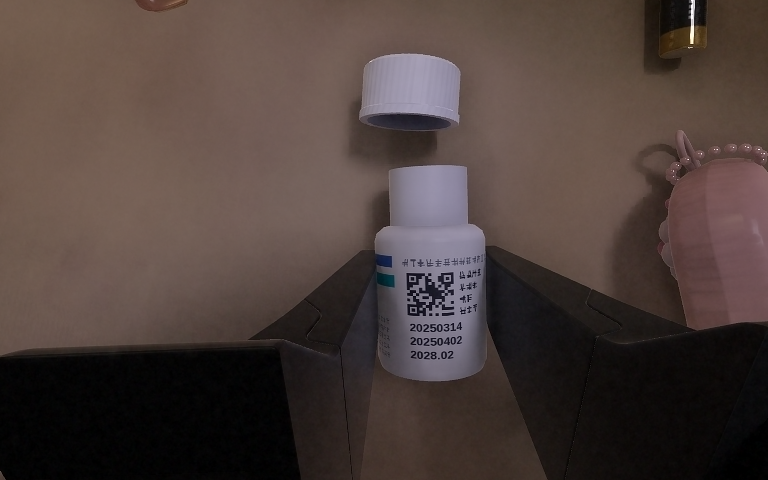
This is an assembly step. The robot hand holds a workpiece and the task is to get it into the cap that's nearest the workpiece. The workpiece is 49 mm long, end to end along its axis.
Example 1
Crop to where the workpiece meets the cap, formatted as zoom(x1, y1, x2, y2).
zoom(120, 0, 540, 420)
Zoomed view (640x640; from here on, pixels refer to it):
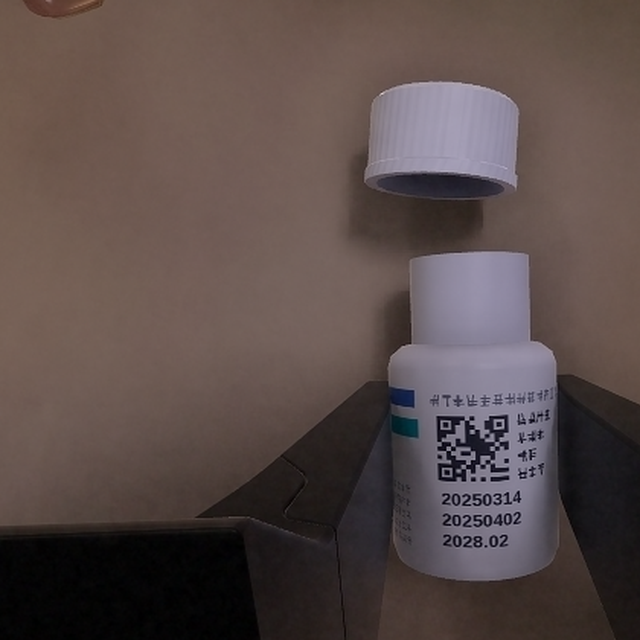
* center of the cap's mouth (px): x=439, y=187
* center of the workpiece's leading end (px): x=468, y=258
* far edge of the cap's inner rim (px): x=440, y=197
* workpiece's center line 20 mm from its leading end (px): x=471, y=382
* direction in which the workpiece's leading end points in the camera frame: [-0.03, -1.00, -0.07]
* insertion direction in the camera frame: [0.06, -0.99, -0.10]
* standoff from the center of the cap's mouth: 11.5 mm
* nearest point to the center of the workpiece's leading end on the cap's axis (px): x=435, y=258
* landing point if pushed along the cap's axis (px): x=473, y=185
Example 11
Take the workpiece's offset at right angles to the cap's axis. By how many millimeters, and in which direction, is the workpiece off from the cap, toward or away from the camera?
3.1 mm toward the camera
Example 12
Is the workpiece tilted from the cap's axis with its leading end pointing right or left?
left
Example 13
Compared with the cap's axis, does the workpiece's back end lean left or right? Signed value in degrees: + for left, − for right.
-5
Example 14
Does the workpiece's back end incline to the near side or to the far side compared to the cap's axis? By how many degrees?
near side, 1 deg
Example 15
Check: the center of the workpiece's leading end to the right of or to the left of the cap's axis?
right
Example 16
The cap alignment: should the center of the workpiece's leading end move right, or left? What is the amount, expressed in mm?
left, 5.4 mm
